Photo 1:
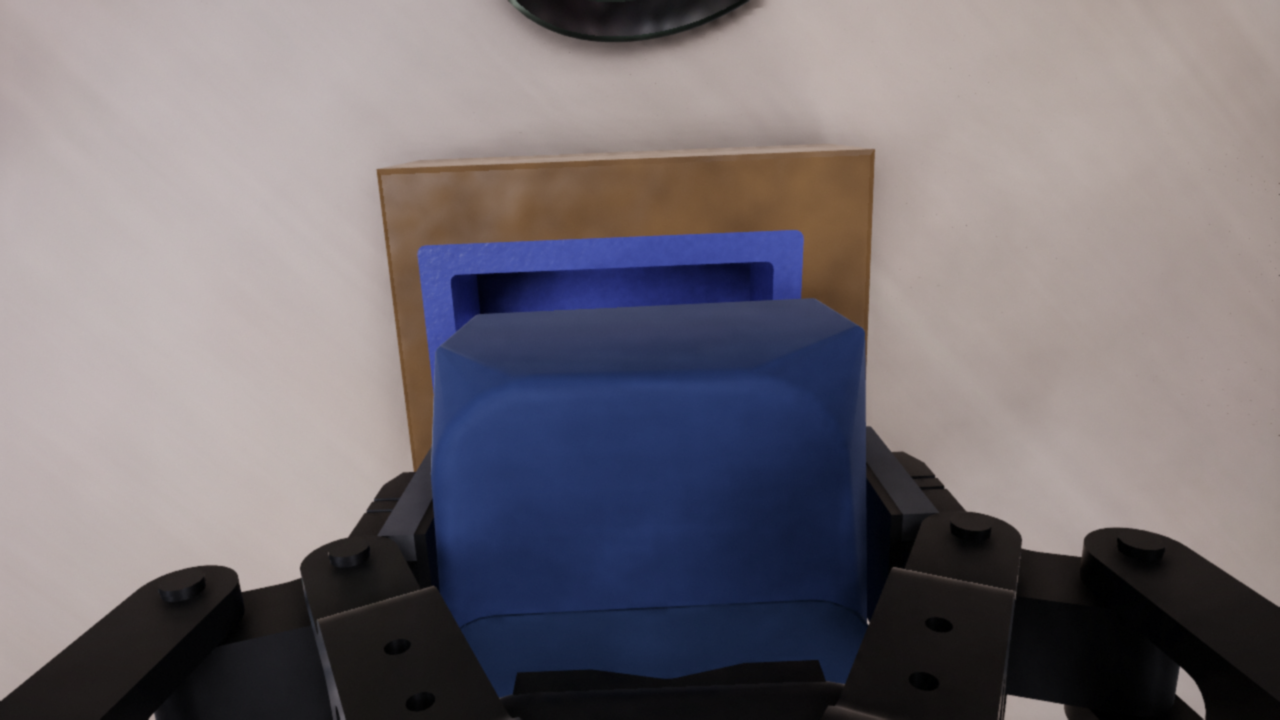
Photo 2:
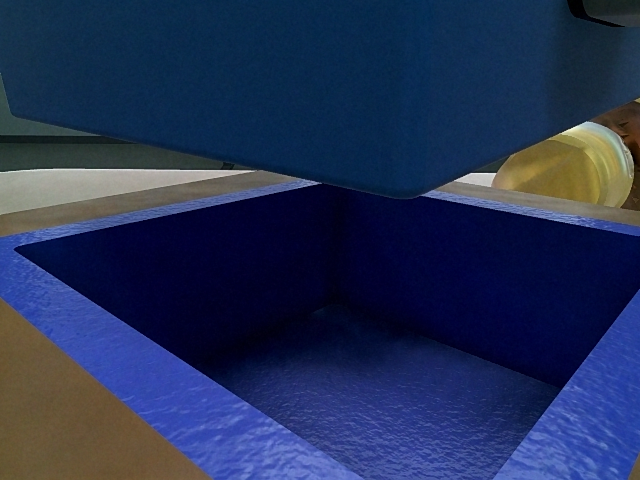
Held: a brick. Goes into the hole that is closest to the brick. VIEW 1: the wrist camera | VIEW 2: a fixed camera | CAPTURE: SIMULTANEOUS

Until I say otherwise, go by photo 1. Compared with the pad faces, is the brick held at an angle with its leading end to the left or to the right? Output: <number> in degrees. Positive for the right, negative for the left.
0

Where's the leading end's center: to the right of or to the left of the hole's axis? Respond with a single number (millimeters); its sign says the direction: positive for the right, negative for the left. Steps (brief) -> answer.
Leading end at [653, 473], hole at [619, 423]
Gap along the axis ≈ 18.6 mm
Pushed straight in, it lands at [649, 438]
Its miss has a component of 29.3 px to the right
Scale that way ≈ 4.62 px/mm
Offset = 29.3 / 4.62 = 6.3 mm
Answer: 6.3

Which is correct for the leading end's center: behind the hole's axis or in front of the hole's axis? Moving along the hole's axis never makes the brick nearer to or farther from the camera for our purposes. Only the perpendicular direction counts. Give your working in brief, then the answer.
Photo 1: leading end at [653, 473], hole at [619, 423]
Photo 2: leading end at [342, 105], hole at [356, 245]
Let g be the gap along the axis, d the offset away from photo 1's camera, and s the offset to the right in photo 1
s ≈ 6.3 mm
In photo 1 it looks 9.8 mm out along the axis: 0.35 g + 0.94 d - 0.05 s = 9.8
In photo 2 it looks 19.9 mm out along the axis: 0.95 g + 0.26 d + 0.19 s = 19.9
Solving: g = 18.6 mm, d = 3.8 mm
Answer: behind

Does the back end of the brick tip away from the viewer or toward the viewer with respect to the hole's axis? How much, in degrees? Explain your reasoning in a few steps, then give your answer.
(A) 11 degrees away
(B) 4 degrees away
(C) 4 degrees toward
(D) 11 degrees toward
If it were straight, the brick would be seen about 24° from end-on
It's seen about 20° from end-on
Its back end leans 24 - 20 = 4° toward the viewer, so its leading end points away from the viewer
Answer: C

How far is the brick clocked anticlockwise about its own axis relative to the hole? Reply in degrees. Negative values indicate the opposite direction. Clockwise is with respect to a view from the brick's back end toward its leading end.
0

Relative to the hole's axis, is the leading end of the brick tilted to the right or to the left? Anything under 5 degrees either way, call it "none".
none
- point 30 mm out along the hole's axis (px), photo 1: [620, 481]
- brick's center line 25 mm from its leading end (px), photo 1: [657, 525]
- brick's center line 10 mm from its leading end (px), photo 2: [341, 30]
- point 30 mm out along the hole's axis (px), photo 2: [365, 14]
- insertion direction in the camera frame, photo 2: [-0.01, 0.95, 0.32]
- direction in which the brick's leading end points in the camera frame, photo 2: [0.03, 0.93, 0.37]
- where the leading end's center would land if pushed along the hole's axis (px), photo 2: [339, 230]

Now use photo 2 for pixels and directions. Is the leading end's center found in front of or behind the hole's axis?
behind
